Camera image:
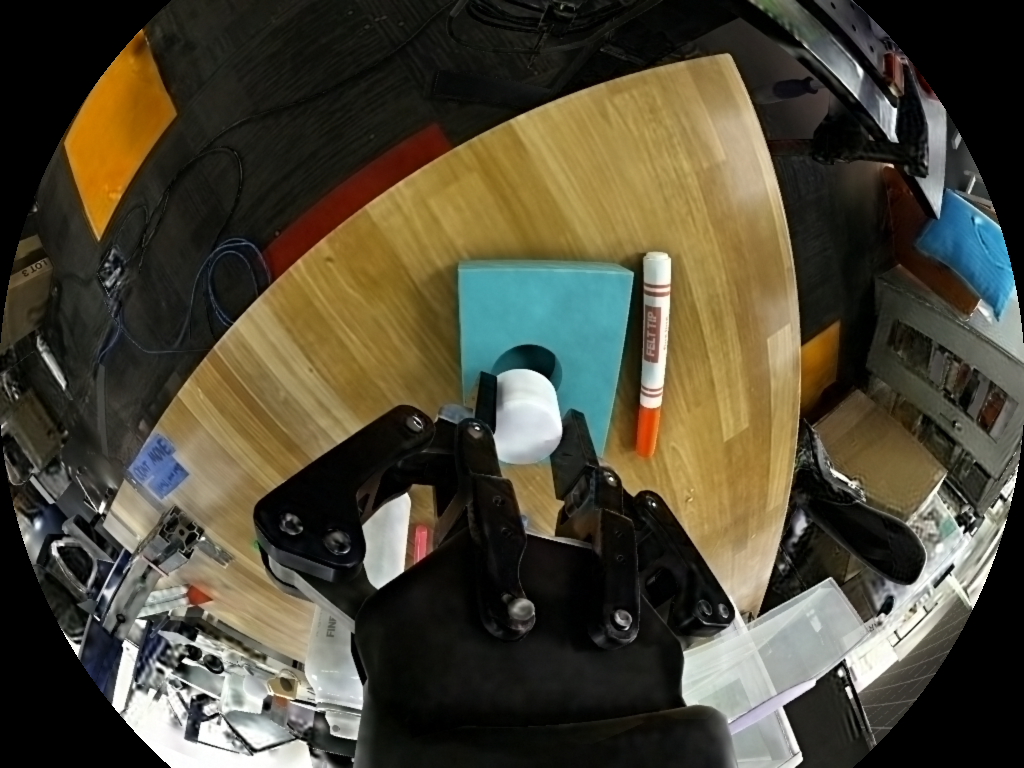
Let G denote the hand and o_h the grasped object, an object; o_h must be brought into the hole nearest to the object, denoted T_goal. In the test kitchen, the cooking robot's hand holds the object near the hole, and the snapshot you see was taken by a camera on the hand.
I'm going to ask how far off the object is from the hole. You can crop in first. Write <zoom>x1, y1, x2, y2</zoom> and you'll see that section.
<zoom>410, 300, 570, 460</zoom>
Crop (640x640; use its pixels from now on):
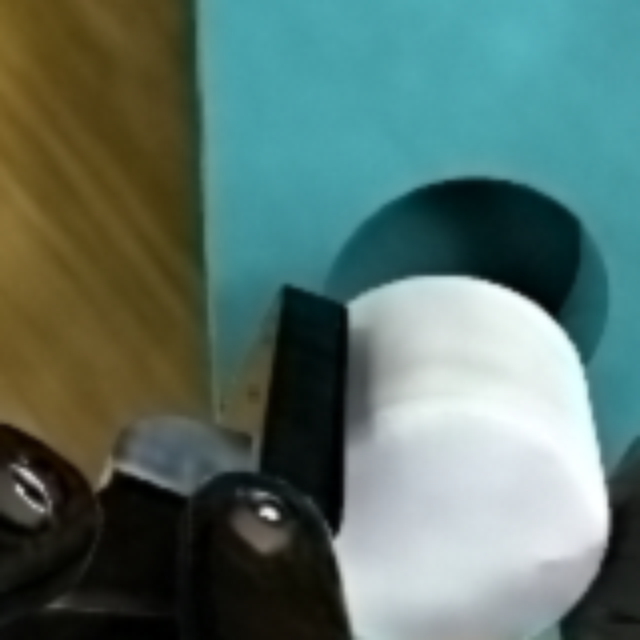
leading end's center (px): (438, 405)
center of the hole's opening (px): (466, 312)
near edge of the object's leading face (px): (402, 279)
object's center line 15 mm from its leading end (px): (443, 482)
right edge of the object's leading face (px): (583, 373)
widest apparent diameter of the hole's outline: 291 px
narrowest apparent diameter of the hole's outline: 252 px
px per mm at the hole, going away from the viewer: 6.9
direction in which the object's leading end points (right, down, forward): [-0.01, -0.51, 0.86]
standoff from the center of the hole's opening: 15.9 mm
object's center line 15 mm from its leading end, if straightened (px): (457, 479)
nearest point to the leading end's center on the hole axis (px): (487, 378)
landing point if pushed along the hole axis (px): (422, 338)
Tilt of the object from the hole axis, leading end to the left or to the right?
right
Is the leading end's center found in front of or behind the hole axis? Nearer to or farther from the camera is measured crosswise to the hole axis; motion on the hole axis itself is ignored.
behind
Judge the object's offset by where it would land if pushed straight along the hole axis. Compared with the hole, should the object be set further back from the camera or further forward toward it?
Further forward
